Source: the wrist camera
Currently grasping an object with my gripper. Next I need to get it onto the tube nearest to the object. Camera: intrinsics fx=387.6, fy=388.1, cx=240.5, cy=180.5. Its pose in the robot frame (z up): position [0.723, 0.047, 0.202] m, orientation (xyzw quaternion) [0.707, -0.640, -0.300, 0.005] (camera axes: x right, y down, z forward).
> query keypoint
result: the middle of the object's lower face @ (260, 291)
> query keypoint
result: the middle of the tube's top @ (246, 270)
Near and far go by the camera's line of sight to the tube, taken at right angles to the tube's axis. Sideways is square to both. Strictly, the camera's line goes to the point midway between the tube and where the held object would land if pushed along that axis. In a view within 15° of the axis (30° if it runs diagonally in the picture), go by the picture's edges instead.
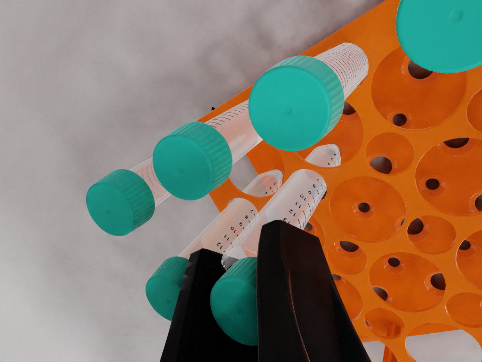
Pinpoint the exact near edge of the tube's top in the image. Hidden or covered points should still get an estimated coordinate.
(257, 251)
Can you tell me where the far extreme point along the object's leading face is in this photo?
(244, 314)
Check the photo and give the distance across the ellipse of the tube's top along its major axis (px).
57 px
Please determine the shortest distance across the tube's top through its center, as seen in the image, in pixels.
40 px
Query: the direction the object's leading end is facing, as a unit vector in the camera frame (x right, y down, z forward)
[0.50, -0.24, 0.83]
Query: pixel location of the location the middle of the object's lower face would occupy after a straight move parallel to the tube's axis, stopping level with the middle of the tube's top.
(265, 283)
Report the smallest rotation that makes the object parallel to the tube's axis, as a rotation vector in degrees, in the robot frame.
[6, -8, 0]
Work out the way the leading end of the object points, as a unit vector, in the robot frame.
[-0.14, -0.10, -0.99]
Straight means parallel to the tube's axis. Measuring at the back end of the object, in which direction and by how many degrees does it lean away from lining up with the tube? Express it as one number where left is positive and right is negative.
+8°
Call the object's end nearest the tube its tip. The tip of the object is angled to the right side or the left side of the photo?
It is angled to the right side.
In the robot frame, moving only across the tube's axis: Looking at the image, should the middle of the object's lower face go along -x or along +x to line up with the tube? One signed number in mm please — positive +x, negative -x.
3
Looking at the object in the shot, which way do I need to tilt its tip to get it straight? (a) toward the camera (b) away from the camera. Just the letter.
a
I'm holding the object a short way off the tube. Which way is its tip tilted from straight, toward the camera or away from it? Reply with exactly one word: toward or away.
away
